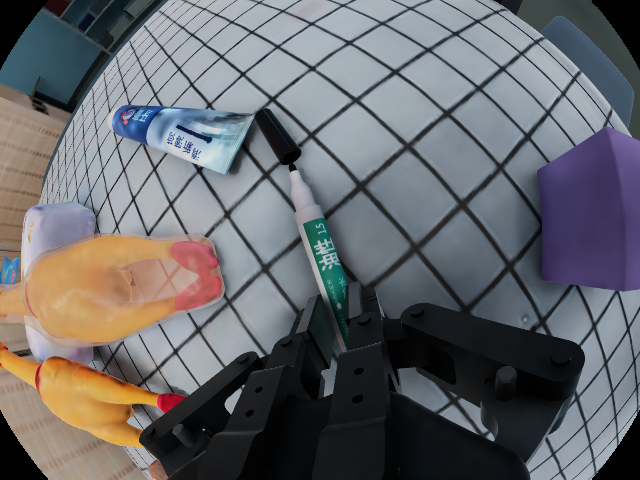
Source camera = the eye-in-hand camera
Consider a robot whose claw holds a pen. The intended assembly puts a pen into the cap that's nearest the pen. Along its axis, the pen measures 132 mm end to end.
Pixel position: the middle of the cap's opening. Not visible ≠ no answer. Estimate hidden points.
(291, 157)

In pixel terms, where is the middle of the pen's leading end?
(290, 162)

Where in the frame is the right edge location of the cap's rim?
(299, 152)

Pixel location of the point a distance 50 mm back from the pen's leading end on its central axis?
(318, 241)

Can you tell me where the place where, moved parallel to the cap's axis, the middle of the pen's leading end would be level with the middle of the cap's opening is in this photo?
(287, 157)

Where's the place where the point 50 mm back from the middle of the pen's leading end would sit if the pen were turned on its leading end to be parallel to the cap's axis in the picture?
(336, 232)

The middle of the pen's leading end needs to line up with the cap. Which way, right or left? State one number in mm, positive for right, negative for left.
2.0

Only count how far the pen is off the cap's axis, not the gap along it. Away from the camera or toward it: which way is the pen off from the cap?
toward

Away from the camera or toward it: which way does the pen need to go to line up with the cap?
away
